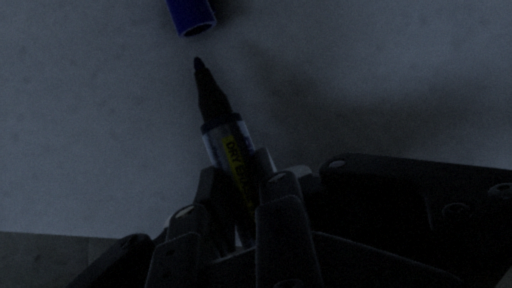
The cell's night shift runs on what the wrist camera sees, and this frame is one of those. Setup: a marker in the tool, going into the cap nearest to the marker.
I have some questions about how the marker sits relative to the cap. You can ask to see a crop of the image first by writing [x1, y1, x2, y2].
[140, 0, 260, 120]
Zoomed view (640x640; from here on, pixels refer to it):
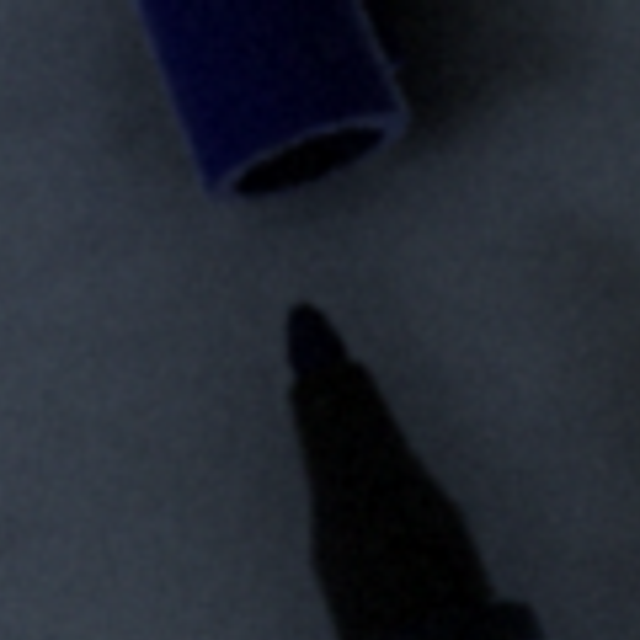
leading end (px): (298, 304)
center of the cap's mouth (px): (308, 160)
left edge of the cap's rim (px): (233, 190)
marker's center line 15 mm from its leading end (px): (361, 471)
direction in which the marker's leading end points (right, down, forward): [-0.36, -0.92, 0.17]
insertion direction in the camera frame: [-0.37, -0.93, -0.06]
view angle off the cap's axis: 76°

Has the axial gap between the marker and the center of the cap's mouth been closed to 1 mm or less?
no
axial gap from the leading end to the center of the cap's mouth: 12.7 mm
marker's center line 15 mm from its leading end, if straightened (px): (369, 478)
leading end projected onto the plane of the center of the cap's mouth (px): (237, 155)

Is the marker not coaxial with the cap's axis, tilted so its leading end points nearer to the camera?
no

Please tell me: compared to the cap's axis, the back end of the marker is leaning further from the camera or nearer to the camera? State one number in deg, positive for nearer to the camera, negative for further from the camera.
13

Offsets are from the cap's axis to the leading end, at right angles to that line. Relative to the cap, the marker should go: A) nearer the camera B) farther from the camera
B

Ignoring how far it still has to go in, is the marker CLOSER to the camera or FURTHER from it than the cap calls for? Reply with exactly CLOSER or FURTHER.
CLOSER
